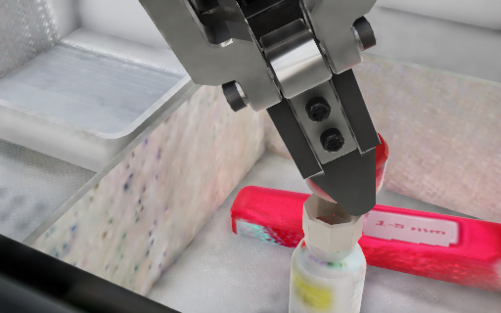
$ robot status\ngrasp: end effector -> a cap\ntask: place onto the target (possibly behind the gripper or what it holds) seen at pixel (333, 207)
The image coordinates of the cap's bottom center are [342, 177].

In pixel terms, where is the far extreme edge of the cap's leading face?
[345, 151]

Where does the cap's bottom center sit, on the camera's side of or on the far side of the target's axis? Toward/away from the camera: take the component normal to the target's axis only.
Far side

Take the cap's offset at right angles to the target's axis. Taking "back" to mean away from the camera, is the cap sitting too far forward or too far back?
too far back

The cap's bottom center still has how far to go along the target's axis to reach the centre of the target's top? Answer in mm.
7.2 mm

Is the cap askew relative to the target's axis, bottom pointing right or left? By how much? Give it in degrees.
Left, 2 deg

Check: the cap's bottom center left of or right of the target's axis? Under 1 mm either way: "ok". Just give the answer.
Right

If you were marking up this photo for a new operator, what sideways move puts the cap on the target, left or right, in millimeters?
Left, 1.9 mm

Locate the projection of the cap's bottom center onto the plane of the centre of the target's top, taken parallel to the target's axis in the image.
[341, 195]

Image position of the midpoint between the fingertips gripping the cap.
[352, 186]
